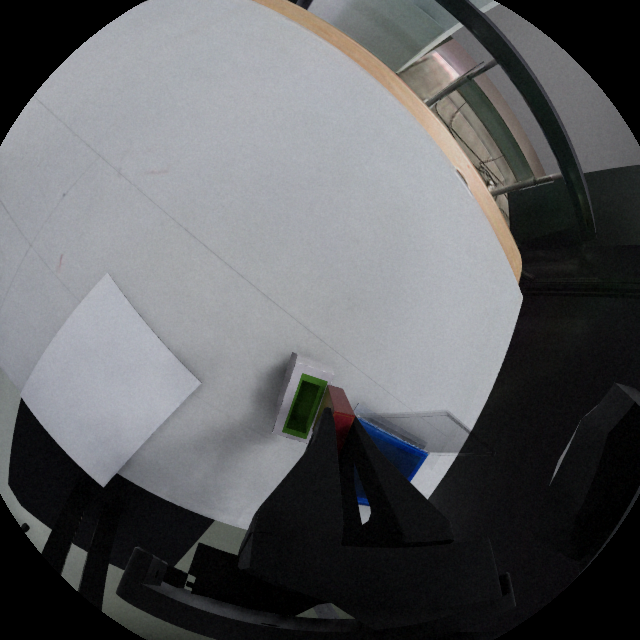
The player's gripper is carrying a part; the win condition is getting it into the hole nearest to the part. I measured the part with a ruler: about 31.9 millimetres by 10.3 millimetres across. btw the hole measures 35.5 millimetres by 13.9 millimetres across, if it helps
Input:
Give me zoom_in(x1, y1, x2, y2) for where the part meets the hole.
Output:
zoom_in(250, 350, 380, 480)
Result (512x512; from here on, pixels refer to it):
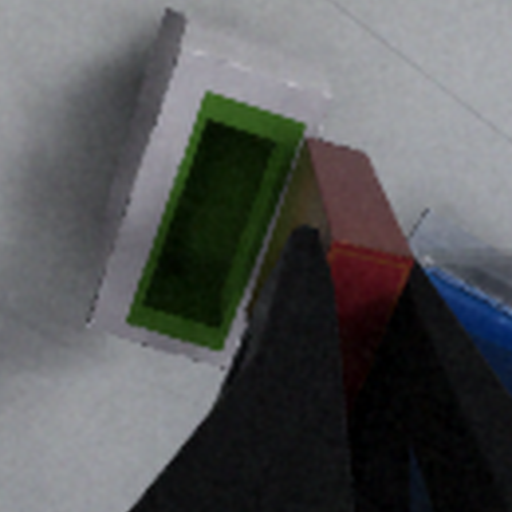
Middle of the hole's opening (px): [213, 228]
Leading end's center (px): [304, 231]
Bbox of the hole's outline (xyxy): [141, 118, 288, 329]
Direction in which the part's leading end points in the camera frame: [-0.05, -0.04, 1.00]
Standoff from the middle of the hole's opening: 4.7 mm
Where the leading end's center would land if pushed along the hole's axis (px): [302, 221]

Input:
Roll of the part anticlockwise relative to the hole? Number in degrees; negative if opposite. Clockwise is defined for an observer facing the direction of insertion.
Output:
2

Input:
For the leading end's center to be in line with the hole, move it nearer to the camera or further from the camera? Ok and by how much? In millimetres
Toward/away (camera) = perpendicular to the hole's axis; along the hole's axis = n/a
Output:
0.4 mm further
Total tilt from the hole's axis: 1°
